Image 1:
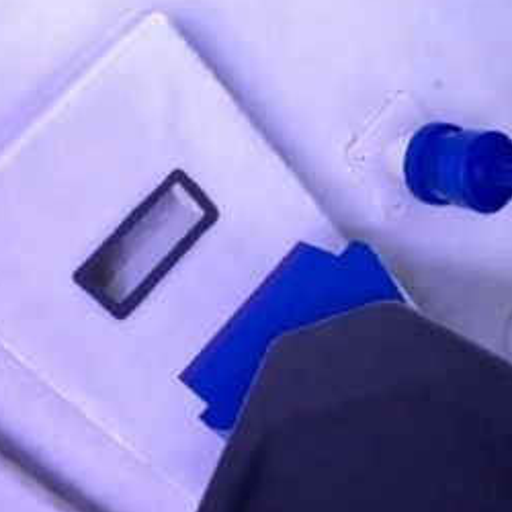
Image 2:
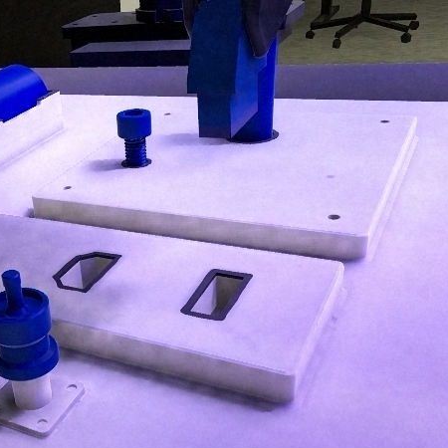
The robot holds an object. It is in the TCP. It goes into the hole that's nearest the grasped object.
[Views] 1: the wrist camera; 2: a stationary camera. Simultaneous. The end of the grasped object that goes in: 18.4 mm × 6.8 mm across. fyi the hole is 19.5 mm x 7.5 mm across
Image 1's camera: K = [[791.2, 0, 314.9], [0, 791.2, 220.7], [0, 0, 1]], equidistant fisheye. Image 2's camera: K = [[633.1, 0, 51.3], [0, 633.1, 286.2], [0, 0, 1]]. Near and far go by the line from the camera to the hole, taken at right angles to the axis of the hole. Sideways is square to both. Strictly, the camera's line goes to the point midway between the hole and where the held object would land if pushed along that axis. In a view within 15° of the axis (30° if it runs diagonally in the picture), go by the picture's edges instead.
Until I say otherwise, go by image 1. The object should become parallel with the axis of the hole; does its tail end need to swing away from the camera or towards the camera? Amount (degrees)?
towards, 1.2 degrees
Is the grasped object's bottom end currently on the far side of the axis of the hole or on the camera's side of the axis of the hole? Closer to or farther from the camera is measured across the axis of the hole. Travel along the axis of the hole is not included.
camera's side
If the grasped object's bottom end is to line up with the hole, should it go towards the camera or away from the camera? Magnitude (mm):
away, 2 mm
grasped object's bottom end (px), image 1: [259, 328]
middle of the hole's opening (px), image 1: [148, 244]
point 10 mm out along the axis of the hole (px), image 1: [172, 258]
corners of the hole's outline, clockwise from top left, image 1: [178, 180], [208, 214], [121, 307], [86, 274]
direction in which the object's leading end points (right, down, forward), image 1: [-0.53, -0.18, 0.83]
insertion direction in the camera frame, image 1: [-0.52, -0.17, 0.84]
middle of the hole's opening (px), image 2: [217, 293]
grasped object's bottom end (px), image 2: [229, 123]
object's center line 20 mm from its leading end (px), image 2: [228, 24]
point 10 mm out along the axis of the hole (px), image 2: [217, 257]
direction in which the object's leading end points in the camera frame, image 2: [0.15, 0.85, 0.50]
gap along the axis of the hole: 42 mm
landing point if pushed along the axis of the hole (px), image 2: [227, 290]
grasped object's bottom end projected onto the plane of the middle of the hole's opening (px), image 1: [130, 246]
